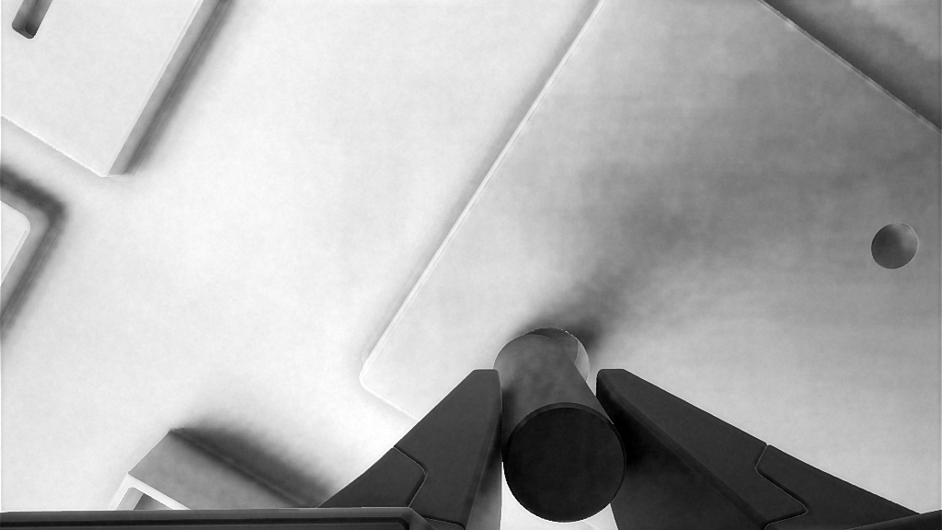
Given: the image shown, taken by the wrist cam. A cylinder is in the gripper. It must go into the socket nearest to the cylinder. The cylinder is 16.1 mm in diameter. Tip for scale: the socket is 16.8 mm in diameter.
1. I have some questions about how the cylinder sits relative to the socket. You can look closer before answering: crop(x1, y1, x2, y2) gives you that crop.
crop(360, 220, 670, 530)
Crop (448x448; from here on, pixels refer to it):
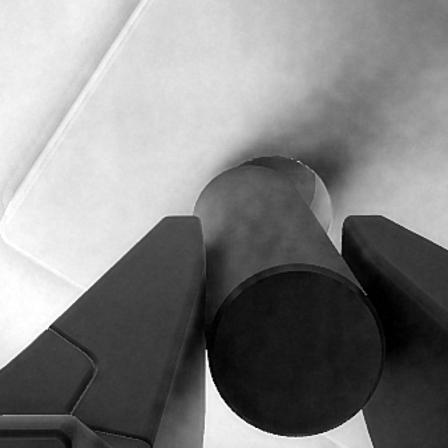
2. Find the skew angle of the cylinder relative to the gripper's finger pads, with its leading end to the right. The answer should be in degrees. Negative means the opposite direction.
0
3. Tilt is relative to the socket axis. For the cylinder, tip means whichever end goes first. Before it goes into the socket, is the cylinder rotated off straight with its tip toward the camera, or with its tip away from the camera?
It's rotated with its tip away from the camera.
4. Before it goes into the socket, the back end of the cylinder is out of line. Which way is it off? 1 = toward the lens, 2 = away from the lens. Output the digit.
1
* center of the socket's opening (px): (271, 214)
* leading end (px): (249, 221)
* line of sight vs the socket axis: 20°
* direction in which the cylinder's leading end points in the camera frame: [0.00, -0.08, 1.00]
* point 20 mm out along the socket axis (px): (291, 268)
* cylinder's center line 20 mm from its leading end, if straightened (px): (265, 278)
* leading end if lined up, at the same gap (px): (273, 218)
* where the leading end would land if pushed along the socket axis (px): (248, 216)
